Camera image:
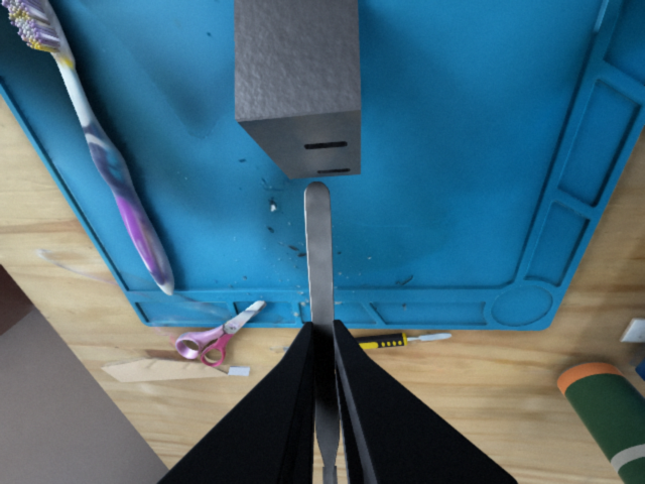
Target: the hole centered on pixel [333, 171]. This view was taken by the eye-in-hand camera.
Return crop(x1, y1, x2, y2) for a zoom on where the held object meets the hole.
crop(240, 130, 380, 270)
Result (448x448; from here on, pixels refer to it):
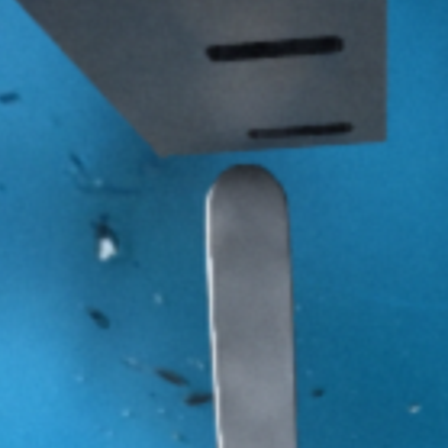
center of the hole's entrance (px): [299, 131]
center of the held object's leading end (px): [244, 165]
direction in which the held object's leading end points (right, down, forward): [-0.05, -0.99, 0.12]
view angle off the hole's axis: 72°
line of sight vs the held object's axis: 70°
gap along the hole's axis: 2.2 mm
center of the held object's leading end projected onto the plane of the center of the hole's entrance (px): [244, 148]
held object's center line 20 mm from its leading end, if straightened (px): [248, 316]

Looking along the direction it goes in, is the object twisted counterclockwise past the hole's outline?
No.

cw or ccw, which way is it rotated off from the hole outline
cw

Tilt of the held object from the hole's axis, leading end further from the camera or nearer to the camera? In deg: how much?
4° further

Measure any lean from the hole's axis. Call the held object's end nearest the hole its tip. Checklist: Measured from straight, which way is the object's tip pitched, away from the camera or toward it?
The tip is pitched 4° away from the camera.

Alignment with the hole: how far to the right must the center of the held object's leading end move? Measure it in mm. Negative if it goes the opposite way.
7.2

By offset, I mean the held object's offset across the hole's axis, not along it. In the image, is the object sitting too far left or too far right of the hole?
Left

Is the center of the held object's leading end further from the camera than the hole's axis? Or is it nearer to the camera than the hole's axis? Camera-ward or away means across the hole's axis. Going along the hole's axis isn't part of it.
further

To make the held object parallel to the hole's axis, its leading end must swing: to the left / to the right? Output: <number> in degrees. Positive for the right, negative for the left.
1

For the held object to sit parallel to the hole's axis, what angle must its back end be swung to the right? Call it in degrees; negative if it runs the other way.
-1
